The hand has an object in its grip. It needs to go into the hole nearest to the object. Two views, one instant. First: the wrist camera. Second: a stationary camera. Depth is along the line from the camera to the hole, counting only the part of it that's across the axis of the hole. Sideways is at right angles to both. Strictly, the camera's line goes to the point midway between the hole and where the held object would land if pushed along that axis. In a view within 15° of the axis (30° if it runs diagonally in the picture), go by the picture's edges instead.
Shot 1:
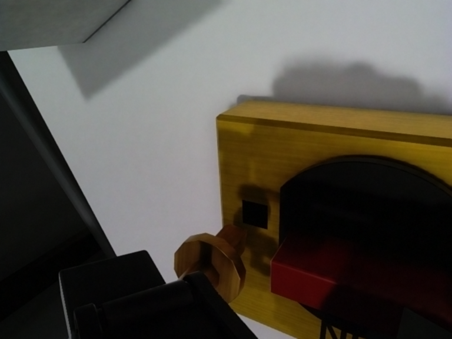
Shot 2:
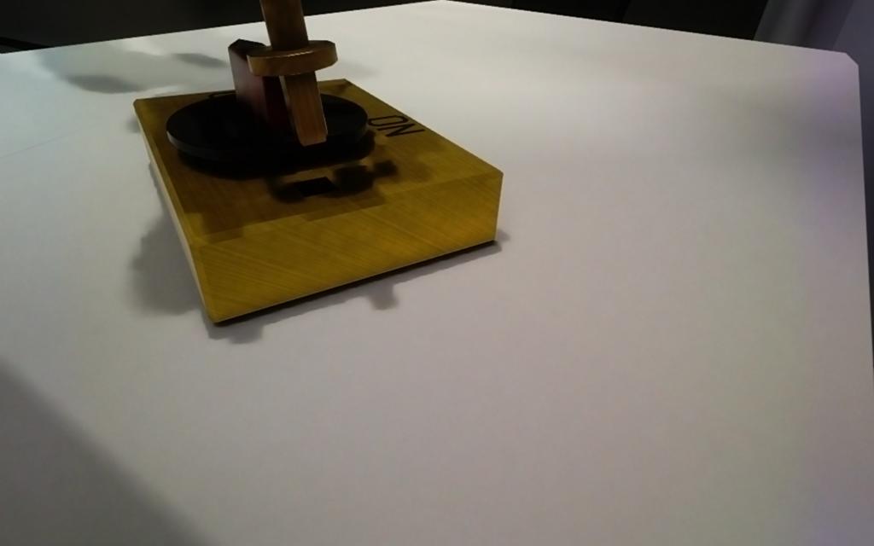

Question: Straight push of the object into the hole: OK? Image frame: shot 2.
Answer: Not yet. Tilt the object's rear end 7° to the right and 3° toward the viewer, pivoting on its leading end. Twist it 6° anticlockwise, as seen from its rear end. Then push it straight in.
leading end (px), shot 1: [237, 234]
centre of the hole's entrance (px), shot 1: [254, 214]
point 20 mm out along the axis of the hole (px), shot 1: [232, 240]
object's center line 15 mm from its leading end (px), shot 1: [221, 254]
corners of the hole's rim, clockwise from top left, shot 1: [243, 201], [266, 206], [266, 228], [243, 222]
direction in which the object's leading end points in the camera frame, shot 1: [0.42, -0.31, 0.85]
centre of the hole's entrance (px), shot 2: [315, 186]
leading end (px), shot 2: [312, 141]
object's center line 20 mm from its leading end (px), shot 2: [296, 73]
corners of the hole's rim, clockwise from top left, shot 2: [294, 183], [325, 177], [337, 189], [305, 196]
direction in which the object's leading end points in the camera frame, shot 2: [0.08, 0.83, 0.55]
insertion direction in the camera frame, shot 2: [-0.04, 0.82, 0.57]
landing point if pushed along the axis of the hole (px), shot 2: [316, 186]
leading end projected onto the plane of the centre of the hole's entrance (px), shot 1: [254, 215]

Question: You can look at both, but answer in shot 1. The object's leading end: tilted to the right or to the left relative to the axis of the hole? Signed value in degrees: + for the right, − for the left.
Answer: -1
